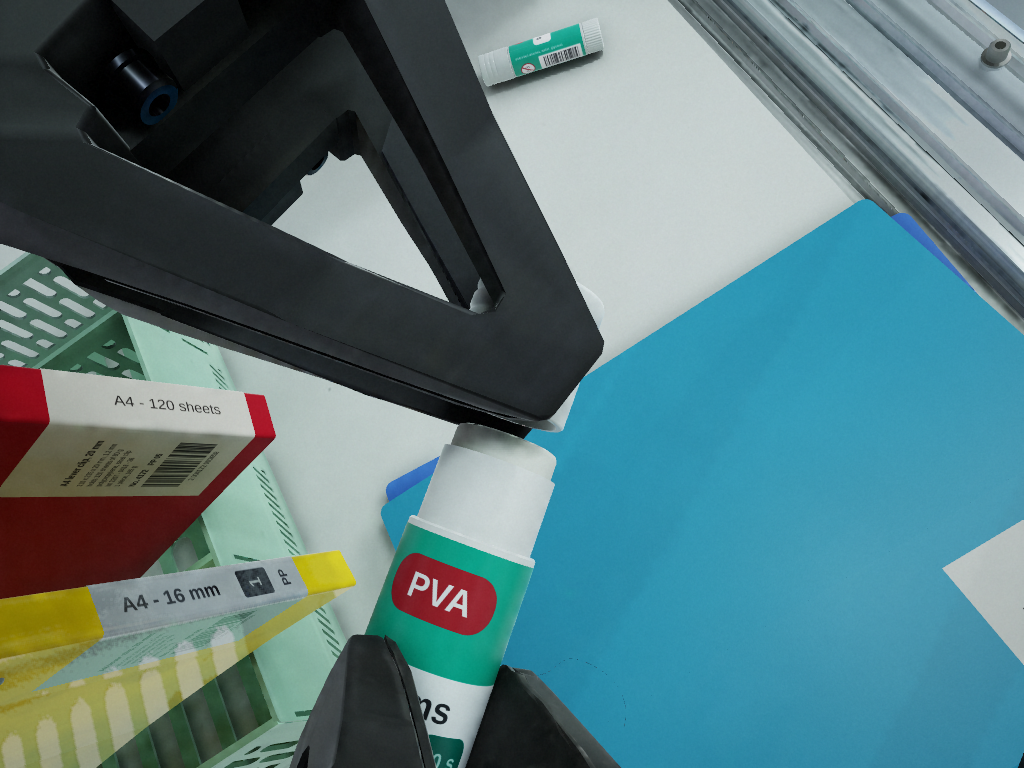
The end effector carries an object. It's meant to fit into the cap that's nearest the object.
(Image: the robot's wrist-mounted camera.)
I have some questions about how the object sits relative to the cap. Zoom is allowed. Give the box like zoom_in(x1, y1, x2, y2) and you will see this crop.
zoom_in(270, 200, 720, 650)
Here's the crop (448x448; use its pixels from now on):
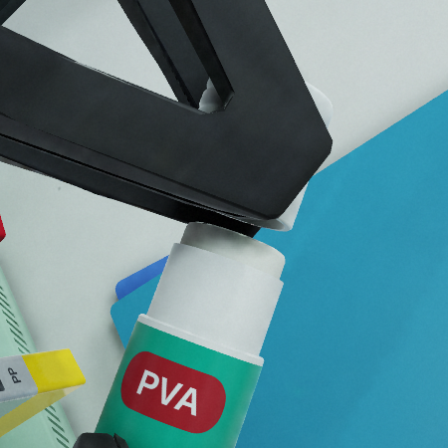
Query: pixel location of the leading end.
(237, 238)
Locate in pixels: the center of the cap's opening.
(229, 207)
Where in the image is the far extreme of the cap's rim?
(226, 215)
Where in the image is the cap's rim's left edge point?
(173, 186)
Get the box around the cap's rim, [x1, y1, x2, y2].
[173, 184, 285, 229]
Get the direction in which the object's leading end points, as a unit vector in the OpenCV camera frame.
[0.34, -0.92, 0.19]
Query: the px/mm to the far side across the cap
1.0
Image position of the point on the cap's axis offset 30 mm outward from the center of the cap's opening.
(156, 402)
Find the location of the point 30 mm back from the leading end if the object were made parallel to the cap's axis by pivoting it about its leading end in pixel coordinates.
(164, 435)
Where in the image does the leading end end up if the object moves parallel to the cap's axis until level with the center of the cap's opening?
(246, 214)
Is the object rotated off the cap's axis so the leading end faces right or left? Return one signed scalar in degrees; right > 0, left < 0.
0
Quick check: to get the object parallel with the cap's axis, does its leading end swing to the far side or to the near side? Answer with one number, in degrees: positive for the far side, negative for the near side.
0
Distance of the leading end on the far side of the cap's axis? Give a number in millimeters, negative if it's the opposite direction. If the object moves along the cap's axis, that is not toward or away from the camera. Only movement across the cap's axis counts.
0.5
